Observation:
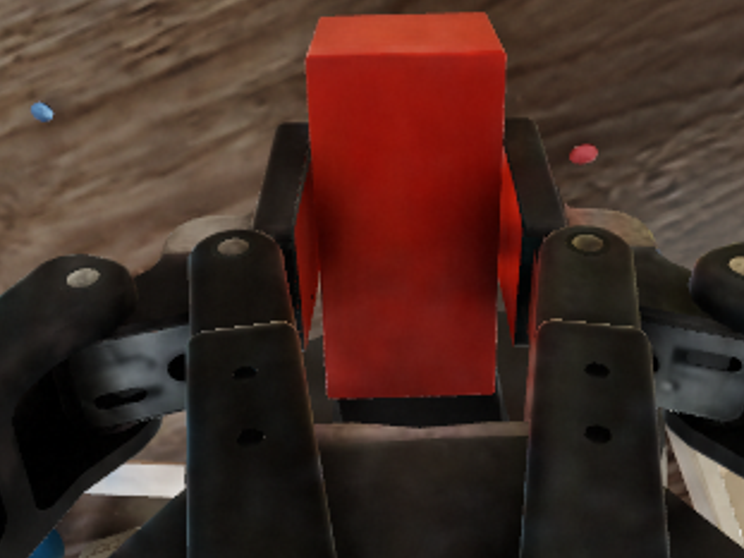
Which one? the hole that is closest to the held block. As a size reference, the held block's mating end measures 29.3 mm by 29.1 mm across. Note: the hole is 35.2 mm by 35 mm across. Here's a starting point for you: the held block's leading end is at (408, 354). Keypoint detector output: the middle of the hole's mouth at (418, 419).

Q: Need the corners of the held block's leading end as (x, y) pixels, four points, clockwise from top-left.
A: (335, 317), (479, 314), (495, 397), (326, 400)

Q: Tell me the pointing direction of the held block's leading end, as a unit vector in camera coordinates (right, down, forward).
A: [0.03, 0.90, 0.44]

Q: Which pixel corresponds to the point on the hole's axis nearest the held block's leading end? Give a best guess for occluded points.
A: (406, 343)

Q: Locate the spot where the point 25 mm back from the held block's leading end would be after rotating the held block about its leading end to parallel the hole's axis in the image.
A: (390, 231)

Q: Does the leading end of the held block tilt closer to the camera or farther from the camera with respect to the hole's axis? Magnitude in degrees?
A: 2.3° farther

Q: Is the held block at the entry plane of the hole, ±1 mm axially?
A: no

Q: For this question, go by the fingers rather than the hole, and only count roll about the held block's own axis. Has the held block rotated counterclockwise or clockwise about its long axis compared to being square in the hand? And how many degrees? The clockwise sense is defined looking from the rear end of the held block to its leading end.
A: 0.1° clockwise

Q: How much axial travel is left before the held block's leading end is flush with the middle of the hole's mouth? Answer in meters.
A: 0.0173 m

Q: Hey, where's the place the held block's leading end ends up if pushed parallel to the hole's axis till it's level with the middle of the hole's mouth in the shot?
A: (420, 431)

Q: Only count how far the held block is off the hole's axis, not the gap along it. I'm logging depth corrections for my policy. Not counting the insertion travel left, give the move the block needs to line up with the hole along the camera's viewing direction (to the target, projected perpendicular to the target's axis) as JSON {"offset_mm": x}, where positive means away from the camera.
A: {"offset_mm": 4.0}

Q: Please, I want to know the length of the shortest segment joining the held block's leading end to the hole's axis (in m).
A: 0.0040
